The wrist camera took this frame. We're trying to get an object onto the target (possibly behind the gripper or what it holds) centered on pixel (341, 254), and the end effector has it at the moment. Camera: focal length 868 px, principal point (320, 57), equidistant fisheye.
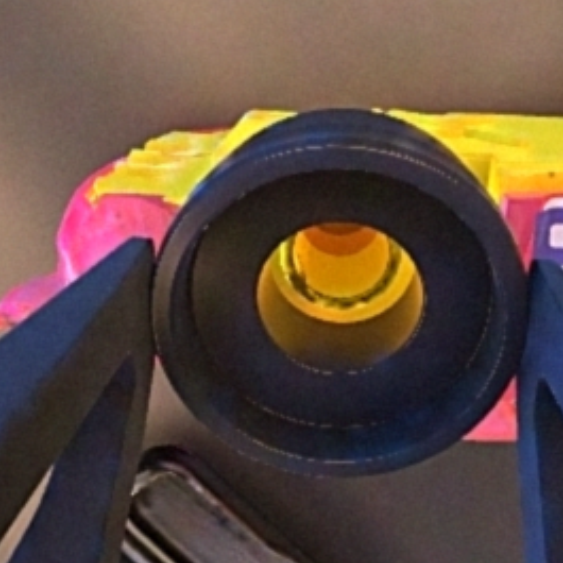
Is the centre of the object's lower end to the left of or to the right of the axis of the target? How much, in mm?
right, 0.2 mm
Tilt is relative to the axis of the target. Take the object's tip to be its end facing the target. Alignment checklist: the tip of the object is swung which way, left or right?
right
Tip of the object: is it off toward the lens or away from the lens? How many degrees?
Toward the lens, 6°
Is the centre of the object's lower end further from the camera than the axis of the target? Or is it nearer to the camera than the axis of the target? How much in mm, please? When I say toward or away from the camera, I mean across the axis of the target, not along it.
nearer, 4.7 mm
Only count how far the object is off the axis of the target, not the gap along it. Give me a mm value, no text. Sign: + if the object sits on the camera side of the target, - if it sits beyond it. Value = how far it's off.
4.7
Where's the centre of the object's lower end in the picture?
(342, 255)
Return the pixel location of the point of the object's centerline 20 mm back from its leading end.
(338, 316)
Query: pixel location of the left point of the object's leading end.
(191, 255)
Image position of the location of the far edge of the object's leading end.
(345, 386)
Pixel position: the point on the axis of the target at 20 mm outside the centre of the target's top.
(342, 293)
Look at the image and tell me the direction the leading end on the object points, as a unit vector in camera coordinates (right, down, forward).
[0.05, -0.16, 0.99]
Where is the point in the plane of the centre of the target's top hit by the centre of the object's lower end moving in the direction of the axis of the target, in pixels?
(341, 227)
